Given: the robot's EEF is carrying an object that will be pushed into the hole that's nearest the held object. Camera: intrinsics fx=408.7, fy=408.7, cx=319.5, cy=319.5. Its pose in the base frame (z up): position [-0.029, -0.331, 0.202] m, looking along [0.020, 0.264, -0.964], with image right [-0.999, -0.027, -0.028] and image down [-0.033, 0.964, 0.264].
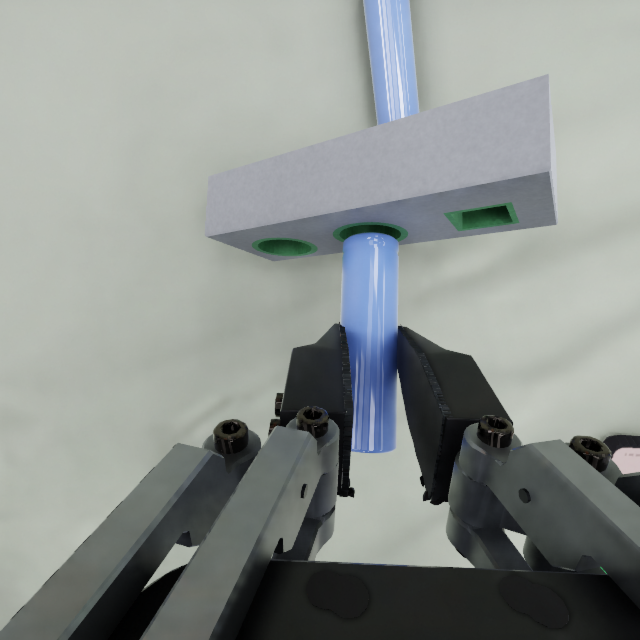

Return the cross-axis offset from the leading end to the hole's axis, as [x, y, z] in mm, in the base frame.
[0.0, 0.9, -2.3]
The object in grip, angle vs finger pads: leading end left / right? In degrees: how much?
0 deg
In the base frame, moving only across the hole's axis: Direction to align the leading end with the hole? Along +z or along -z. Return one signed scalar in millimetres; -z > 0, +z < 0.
2
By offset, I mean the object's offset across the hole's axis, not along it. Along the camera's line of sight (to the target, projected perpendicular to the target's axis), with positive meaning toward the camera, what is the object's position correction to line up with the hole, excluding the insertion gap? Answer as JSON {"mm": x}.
{"mm": -2}
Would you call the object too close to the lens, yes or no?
Yes
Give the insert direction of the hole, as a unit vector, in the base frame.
[0.00, -0.93, -0.36]
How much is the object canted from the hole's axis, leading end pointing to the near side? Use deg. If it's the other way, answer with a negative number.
-3
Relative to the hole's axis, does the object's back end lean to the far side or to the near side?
near side
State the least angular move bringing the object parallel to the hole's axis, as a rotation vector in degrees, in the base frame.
[-3, 0, 0]
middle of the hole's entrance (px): (370, 235)
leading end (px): (370, 241)
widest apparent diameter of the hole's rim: 61 px
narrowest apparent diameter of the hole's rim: 19 px
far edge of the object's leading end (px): (370, 250)
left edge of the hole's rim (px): (339, 235)
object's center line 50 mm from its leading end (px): (367, 397)
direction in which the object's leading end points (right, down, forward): [0.04, -0.99, 0.16]
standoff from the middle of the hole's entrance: 3 mm
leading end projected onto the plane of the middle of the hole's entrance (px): (370, 232)
